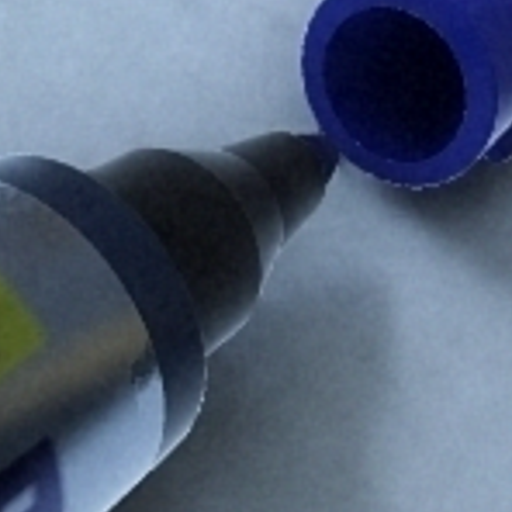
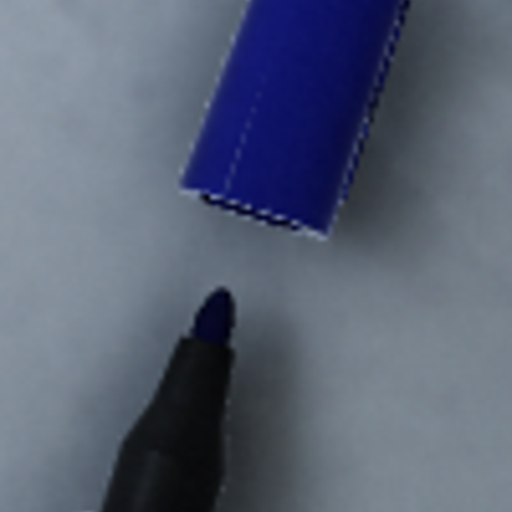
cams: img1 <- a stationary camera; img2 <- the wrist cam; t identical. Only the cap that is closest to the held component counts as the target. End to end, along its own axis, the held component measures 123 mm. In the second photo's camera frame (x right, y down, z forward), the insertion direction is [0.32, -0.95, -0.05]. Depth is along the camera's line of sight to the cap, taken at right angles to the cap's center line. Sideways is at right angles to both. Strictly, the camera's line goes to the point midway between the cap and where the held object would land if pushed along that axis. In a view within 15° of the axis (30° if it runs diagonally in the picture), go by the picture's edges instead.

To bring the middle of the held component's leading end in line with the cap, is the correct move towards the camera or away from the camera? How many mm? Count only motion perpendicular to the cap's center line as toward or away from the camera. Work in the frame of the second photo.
Towards, 1.7 mm
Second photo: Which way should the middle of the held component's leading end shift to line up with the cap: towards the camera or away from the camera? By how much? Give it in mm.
Towards, 1.7 mm
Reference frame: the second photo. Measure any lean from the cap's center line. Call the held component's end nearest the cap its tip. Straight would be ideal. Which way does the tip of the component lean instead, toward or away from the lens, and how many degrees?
Away from the lens, 7.4°
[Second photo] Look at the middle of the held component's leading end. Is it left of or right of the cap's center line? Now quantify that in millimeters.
Left, 0.1 mm
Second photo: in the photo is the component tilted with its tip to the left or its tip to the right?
left
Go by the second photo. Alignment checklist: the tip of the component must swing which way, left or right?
right
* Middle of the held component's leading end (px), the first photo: (330, 147)
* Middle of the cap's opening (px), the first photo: (391, 87)
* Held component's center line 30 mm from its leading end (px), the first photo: (73, 311)
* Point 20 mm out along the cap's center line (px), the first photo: (252, 188)
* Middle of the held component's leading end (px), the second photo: (225, 287)
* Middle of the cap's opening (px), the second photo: (251, 213)
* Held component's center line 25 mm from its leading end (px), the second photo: (163, 491)
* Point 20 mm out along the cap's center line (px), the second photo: (195, 375)
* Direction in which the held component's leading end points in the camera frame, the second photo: [0.30, -0.95, 0.09]
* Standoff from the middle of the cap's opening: 9.1 mm
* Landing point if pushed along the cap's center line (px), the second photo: (250, 214)
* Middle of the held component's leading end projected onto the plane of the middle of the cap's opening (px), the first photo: (386, 105)
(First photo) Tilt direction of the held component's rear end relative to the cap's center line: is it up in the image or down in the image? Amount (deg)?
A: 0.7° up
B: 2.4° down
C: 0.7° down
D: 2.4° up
D
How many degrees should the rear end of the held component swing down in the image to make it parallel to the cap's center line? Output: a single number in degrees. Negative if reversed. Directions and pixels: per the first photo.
2.4
